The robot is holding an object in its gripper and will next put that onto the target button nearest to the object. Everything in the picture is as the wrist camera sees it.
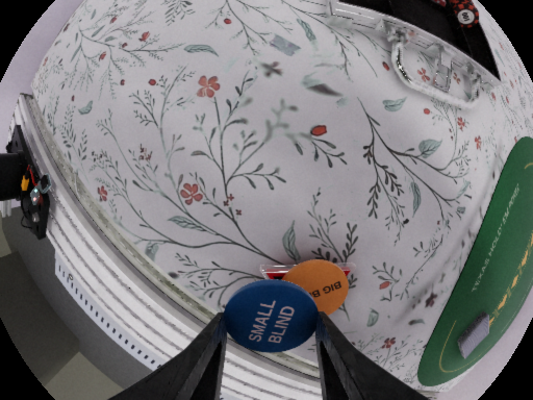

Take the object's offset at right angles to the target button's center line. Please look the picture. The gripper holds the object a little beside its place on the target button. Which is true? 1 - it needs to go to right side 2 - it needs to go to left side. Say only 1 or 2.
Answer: 1
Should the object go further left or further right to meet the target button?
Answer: right
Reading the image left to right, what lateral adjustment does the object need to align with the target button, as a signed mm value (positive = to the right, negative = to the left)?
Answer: +27.4 mm
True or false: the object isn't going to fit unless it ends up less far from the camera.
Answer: False
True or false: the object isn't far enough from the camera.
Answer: True
